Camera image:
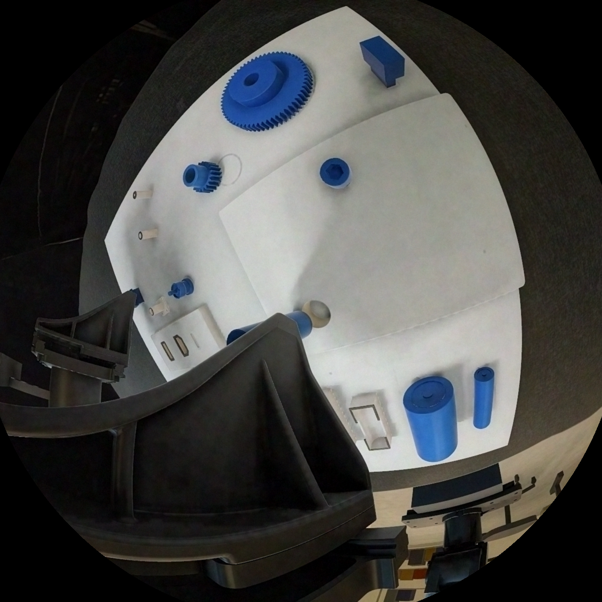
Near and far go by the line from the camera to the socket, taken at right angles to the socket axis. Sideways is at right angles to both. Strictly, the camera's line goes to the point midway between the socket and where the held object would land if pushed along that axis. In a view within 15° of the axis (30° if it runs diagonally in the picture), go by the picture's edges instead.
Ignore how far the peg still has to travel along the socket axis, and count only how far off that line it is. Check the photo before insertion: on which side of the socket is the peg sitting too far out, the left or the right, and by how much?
The left, 3.3 mm
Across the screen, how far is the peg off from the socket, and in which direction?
3.3 mm to the left
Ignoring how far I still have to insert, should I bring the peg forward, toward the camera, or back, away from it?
I should bring it forward.
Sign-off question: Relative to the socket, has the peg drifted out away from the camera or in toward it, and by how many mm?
Out away from the camera, 9.5 mm
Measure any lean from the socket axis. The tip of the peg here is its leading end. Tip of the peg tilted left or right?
Right
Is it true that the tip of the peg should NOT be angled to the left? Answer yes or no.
no
